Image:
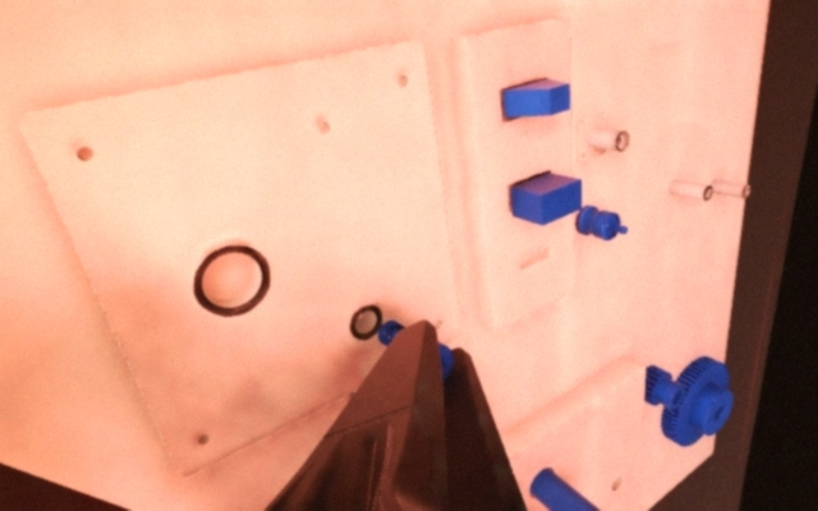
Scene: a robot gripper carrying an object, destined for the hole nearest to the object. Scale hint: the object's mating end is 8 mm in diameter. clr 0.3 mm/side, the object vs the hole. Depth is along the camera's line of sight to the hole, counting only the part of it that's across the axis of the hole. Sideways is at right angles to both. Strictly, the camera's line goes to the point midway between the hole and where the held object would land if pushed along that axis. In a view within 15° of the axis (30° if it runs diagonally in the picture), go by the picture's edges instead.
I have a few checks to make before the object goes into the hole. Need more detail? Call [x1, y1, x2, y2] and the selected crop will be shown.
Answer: [320, 240, 450, 370]
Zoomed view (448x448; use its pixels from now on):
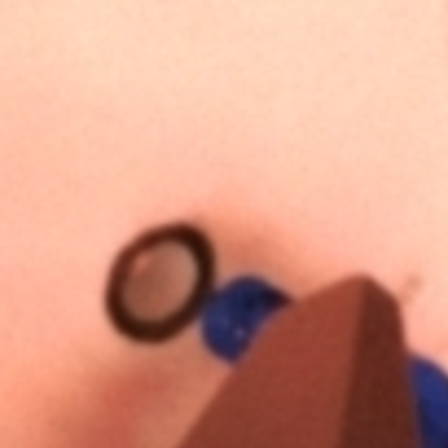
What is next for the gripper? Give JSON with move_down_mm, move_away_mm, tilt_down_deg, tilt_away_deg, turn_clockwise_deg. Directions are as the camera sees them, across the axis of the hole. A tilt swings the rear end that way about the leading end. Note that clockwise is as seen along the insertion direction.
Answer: {"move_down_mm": 2.2, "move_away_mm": 5.0, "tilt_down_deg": 1, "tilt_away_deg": 6, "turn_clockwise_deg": 0}
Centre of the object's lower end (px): (238, 315)
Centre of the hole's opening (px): (161, 283)
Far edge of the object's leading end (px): (267, 338)
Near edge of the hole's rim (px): (133, 261)
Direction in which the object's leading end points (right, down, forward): [-0.47, -0.21, 0.86]
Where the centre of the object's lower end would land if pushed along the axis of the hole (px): (144, 241)
